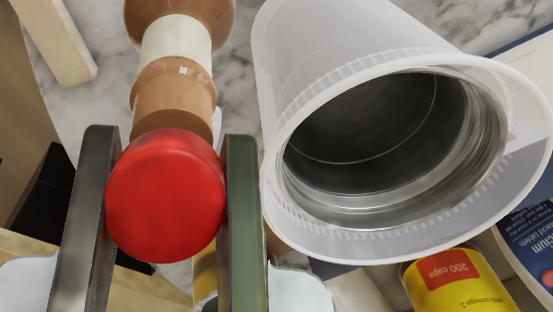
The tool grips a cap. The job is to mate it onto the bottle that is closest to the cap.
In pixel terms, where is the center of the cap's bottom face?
[168, 182]
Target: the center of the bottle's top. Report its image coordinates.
[171, 143]
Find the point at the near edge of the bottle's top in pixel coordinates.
[172, 108]
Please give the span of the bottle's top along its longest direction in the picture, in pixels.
85 px
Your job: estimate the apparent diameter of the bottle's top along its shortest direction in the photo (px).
65 px
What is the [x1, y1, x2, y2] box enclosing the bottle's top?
[129, 108, 214, 173]
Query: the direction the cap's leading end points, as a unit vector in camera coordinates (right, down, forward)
[-0.03, -0.26, 0.97]
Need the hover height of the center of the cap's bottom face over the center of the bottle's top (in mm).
19.8 mm
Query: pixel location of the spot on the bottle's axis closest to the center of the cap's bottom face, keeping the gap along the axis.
[170, 200]
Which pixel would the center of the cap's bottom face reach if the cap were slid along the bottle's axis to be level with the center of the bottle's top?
[169, 126]
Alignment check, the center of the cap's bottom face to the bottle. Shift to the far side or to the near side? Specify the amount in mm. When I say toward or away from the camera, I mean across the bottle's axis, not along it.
far side, 5.7 mm
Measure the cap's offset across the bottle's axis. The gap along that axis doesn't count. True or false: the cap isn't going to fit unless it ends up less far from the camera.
False
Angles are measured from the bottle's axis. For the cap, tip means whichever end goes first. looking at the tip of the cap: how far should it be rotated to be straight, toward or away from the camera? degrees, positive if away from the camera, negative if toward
-20°
